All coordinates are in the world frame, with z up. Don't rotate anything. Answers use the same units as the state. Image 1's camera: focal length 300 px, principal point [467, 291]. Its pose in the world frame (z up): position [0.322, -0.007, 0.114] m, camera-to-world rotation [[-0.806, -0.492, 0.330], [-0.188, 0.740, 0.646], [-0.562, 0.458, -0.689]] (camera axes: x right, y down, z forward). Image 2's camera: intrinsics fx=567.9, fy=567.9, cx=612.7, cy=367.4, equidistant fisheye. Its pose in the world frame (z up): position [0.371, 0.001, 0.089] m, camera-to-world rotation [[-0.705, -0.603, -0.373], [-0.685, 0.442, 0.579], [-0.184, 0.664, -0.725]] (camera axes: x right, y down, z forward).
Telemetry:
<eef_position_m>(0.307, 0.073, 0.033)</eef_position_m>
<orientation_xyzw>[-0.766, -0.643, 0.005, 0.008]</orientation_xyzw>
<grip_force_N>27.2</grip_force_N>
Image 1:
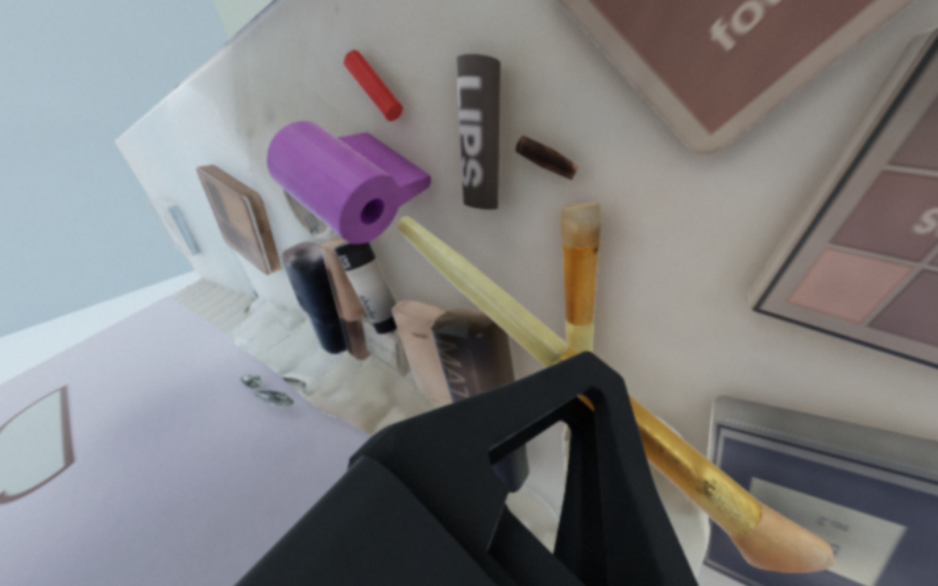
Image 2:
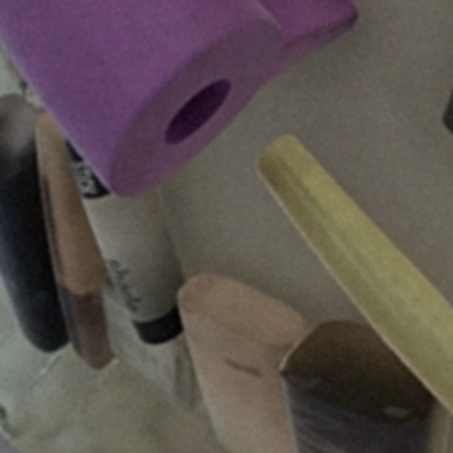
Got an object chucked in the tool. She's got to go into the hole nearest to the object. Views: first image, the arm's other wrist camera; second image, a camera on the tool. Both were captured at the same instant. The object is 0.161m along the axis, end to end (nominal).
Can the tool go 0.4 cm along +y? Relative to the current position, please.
(0.000, 0.004, 0.000)
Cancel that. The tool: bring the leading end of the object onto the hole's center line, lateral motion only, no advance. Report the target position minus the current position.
(0.000, 0.000, 0.006)
